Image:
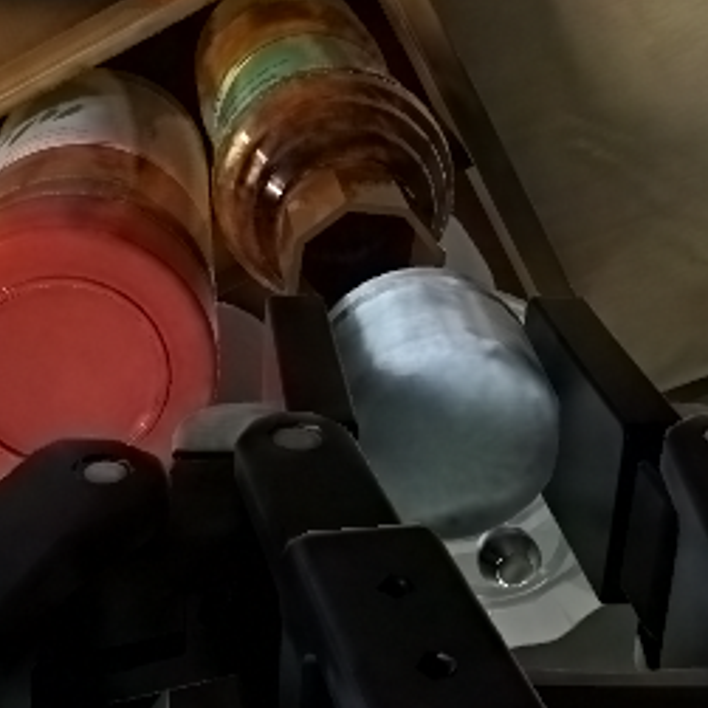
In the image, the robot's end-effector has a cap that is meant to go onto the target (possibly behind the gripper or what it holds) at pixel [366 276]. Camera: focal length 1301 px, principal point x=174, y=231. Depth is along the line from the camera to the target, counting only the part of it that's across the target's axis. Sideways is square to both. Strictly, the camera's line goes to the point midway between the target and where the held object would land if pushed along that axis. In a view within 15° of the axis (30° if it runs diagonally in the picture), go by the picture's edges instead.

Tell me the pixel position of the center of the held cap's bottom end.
x=417, y=370
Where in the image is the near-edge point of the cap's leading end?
x=379, y=274
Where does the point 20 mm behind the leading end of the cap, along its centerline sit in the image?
x=447, y=443
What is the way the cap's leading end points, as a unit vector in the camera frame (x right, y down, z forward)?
[0.00, -0.33, 0.95]
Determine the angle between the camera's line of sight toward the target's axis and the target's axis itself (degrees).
23°
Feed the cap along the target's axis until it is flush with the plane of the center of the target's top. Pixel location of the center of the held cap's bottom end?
x=387, y=297
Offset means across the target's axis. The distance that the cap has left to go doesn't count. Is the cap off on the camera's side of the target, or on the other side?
the other side
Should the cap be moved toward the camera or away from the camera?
toward the camera
